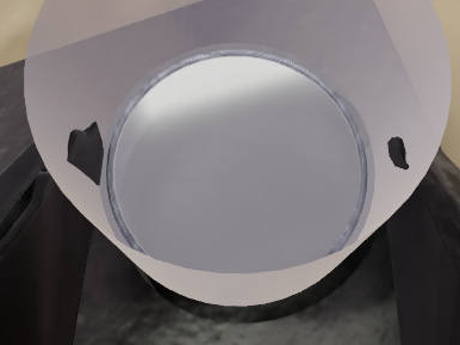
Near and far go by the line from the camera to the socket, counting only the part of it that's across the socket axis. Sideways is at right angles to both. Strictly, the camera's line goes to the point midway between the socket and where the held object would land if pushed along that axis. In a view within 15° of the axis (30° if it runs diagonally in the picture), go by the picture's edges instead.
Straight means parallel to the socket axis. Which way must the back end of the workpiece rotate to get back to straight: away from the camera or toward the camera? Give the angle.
Away from the camera, 11°
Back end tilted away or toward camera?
toward
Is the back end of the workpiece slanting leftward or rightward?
It slants rightward.
